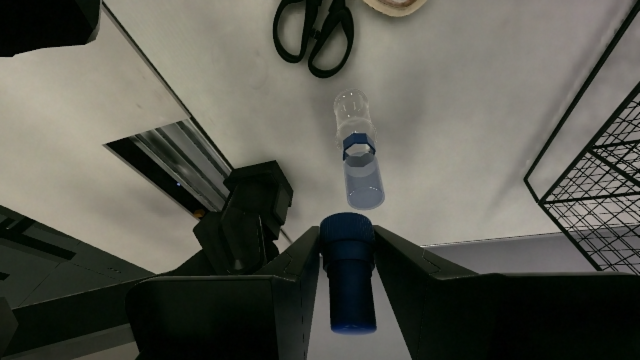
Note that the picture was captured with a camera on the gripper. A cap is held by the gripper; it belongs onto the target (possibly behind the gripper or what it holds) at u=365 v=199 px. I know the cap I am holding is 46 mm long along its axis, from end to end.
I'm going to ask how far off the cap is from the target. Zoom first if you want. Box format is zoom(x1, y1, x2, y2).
zoom(240, 140, 460, 360)
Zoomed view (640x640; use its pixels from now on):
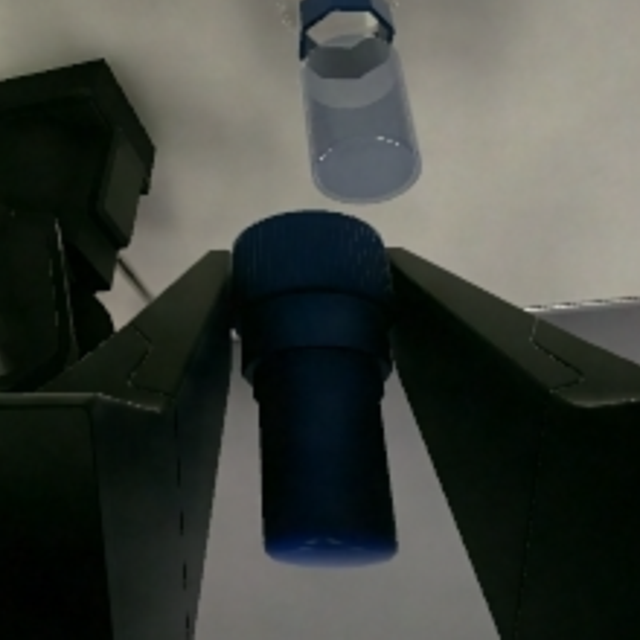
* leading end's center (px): (306, 252)
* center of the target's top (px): (366, 173)
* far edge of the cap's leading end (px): (313, 289)
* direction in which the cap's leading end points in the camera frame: [0.02, -0.72, 0.70]
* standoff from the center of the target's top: 11.6 mm
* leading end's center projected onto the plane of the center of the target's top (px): (303, 201)

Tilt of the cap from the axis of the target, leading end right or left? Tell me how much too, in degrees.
left, 0.9°

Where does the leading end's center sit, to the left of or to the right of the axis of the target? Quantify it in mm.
left, 12.3 mm

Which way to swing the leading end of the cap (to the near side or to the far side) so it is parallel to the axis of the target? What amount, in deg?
far side, 1.0°

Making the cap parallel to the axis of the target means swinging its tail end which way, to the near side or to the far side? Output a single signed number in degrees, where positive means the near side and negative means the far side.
+1.0

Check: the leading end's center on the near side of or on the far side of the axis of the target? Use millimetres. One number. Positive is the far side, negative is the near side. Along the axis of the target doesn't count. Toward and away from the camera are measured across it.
+6.9

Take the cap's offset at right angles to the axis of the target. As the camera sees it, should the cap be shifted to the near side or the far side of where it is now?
the near side
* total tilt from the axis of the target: 1.3°
